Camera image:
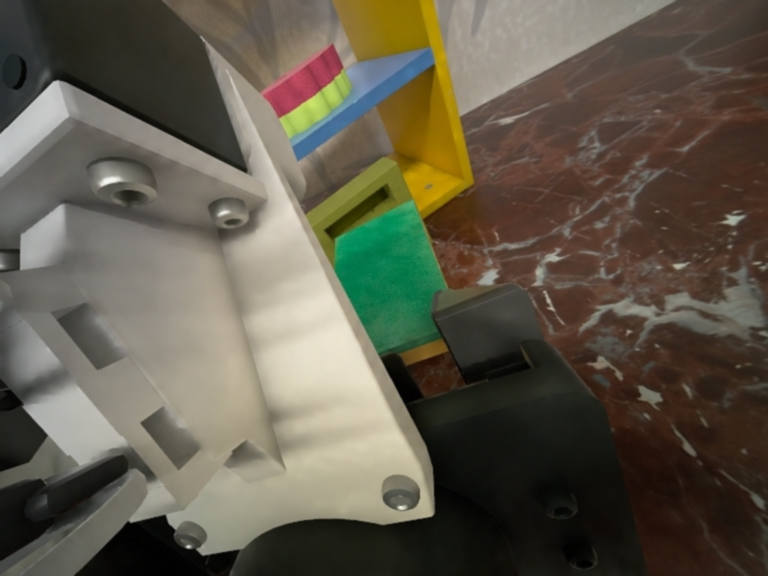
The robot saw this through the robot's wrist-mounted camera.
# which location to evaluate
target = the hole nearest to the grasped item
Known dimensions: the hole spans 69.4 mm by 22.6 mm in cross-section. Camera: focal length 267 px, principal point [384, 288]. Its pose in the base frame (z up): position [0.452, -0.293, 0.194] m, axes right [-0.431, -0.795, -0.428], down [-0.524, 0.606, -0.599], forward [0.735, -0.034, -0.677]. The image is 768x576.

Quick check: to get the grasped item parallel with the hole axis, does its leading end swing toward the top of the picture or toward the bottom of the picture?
Down

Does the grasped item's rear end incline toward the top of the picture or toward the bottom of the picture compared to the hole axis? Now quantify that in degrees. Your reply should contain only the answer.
Down, 9°

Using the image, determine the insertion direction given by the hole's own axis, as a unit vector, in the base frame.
[1.00, -0.03, 0.00]

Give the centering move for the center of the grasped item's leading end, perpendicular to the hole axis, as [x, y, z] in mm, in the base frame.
[0.1, 2.6, 0.5]

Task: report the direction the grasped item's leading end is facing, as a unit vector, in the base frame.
[0.93, -0.36, 0.00]

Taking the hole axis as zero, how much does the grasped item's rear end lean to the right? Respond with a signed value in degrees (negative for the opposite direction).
-17

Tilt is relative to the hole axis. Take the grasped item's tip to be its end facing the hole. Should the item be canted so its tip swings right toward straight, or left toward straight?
Left
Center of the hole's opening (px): [361, 216]
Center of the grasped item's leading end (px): [378, 229]
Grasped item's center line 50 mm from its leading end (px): [386, 270]
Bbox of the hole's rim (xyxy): [323, 182, 397, 248]
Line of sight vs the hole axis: 28°
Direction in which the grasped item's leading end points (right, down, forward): [-0.11, -0.71, 0.70]
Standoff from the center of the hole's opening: 33 mm
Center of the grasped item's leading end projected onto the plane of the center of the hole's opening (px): [364, 215]
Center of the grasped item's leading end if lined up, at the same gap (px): [375, 230]
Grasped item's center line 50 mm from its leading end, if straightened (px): [408, 257]
